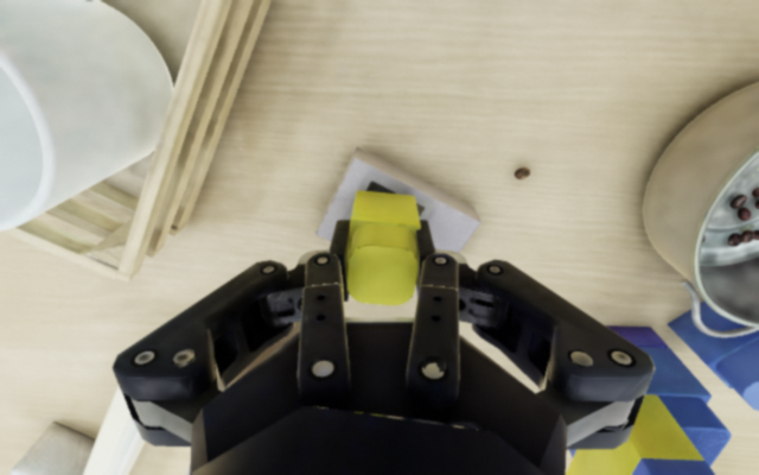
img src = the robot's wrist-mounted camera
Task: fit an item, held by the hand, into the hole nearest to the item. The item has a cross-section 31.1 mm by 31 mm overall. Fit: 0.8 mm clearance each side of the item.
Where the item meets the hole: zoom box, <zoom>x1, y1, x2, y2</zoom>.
<zoom>290, 140, 470, 320</zoom>
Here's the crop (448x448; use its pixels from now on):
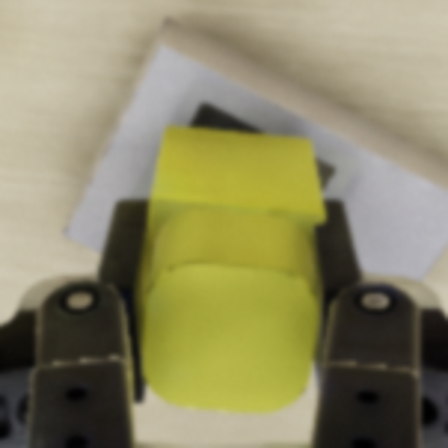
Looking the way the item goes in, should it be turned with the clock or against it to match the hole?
With it
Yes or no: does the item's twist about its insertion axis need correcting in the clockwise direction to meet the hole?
Yes
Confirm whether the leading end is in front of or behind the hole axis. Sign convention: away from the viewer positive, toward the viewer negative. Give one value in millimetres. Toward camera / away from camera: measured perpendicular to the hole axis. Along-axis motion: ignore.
0.0
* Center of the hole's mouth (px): (234, 196)
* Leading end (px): (231, 199)
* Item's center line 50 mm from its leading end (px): (229, 317)
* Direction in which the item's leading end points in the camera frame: [0.01, -0.44, 0.90]
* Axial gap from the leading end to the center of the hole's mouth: 1.5 mm
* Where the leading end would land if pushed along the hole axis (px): (231, 196)
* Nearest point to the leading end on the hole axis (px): (234, 199)
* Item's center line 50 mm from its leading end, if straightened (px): (229, 324)
